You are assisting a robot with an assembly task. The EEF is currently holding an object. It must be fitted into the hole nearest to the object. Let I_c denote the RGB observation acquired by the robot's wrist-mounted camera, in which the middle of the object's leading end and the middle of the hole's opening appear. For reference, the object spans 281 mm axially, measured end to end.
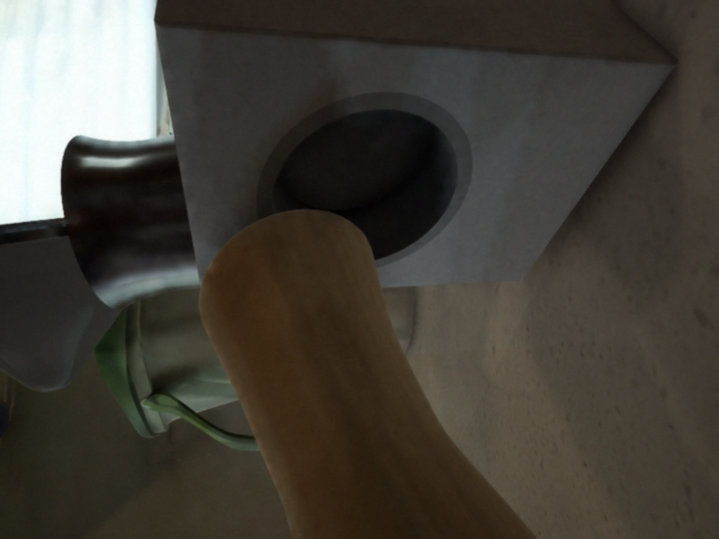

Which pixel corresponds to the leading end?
(283, 272)

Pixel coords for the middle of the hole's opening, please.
(365, 199)

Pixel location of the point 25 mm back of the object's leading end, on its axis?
(320, 359)

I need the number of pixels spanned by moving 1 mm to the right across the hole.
4.4

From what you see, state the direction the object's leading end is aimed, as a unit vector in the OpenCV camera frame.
[-0.40, -0.72, 0.56]

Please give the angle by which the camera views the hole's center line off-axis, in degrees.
46

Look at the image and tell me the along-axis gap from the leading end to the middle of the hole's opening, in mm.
5.9

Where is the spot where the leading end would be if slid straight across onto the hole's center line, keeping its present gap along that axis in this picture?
(370, 218)

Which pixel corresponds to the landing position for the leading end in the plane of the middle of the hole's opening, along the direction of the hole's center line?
(281, 253)

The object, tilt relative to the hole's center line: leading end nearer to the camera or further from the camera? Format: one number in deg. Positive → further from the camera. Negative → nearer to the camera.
0

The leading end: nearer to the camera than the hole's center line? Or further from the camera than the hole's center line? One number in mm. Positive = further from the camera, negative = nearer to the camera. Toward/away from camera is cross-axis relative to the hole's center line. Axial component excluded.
13.7

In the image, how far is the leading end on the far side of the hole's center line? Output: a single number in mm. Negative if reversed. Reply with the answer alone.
13.7

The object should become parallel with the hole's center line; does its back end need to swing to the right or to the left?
left

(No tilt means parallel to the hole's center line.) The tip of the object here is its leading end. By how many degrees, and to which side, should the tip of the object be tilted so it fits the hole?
14° to the right

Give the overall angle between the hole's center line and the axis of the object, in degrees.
14
